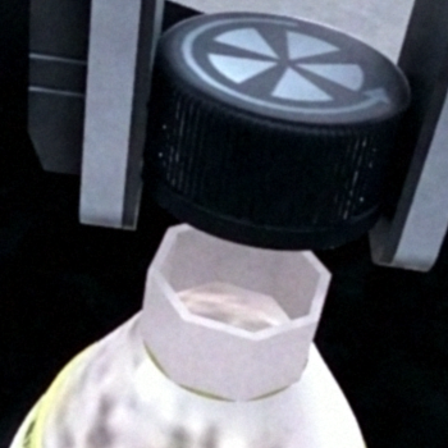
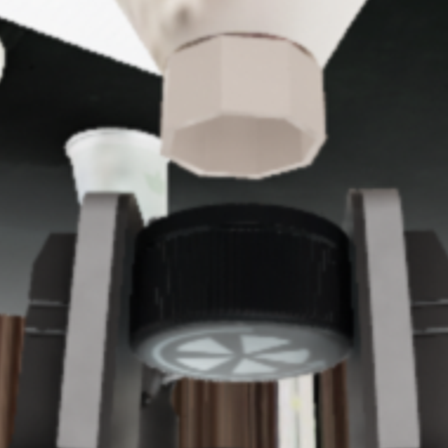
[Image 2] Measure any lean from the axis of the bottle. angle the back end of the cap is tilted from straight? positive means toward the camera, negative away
+6°
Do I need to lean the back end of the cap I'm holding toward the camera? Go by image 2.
No.
